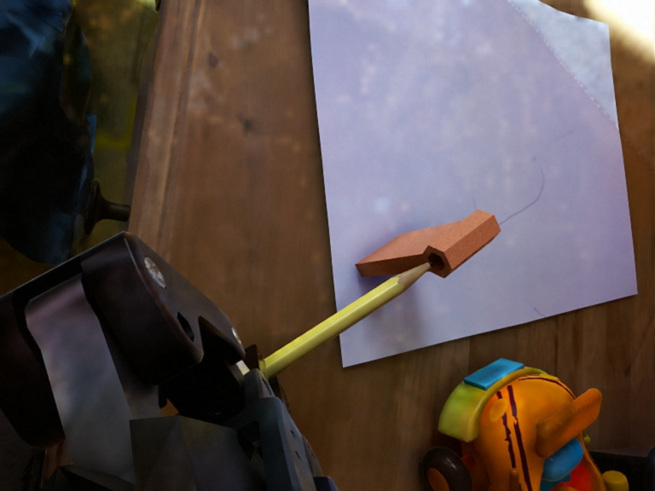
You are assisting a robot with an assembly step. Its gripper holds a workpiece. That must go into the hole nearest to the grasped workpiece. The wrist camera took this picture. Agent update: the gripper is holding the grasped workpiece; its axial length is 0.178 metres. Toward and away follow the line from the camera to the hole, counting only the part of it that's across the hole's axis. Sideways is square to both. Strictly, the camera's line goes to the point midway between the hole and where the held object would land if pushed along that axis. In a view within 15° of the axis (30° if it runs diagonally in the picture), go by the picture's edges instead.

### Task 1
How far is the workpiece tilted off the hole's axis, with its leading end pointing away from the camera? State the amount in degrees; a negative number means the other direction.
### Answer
-18
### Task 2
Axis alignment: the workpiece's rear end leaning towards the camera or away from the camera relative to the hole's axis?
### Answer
away
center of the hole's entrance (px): (436, 261)
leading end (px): (432, 263)
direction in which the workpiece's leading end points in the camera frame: [0.84, -0.51, 0.19]
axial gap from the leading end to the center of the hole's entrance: 1.8 mm
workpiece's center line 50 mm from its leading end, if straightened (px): (339, 332)
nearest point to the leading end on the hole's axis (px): (433, 264)
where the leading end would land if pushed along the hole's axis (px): (435, 260)
